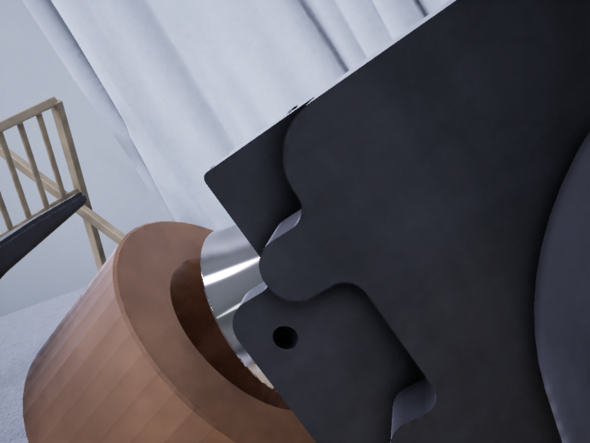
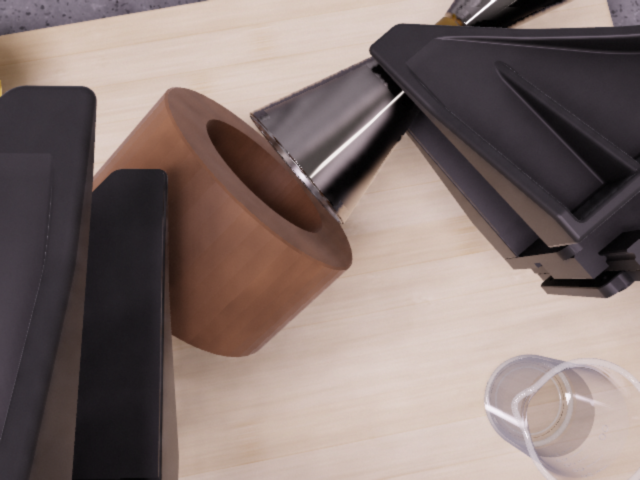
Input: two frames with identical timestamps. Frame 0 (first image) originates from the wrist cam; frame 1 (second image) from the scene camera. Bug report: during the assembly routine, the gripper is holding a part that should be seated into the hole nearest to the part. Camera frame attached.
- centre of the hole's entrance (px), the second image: (267, 175)

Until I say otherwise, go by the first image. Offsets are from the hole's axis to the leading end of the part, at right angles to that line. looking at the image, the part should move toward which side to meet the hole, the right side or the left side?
the right side

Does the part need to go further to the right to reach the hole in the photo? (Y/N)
Y
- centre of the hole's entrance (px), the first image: (253, 328)
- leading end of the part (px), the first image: (262, 311)
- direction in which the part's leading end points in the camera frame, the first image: [-0.79, 0.51, 0.33]
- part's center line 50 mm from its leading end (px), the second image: (414, 68)
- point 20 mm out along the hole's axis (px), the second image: (309, 131)

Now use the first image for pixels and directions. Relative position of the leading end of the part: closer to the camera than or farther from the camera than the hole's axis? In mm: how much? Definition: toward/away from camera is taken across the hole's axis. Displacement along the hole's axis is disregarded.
closer, 6 mm

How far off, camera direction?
6 mm too close to the camera.
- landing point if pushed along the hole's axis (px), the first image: (241, 334)
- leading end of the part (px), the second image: (295, 170)

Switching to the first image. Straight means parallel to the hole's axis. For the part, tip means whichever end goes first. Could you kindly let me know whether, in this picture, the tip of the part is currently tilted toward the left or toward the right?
The tip is tilted toward the left.
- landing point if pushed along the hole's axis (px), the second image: (277, 189)
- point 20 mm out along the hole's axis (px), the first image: (301, 275)

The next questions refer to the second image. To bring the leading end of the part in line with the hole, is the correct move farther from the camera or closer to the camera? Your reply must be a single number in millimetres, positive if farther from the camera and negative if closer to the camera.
4

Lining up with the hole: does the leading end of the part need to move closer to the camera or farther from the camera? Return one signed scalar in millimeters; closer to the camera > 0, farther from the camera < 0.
-4
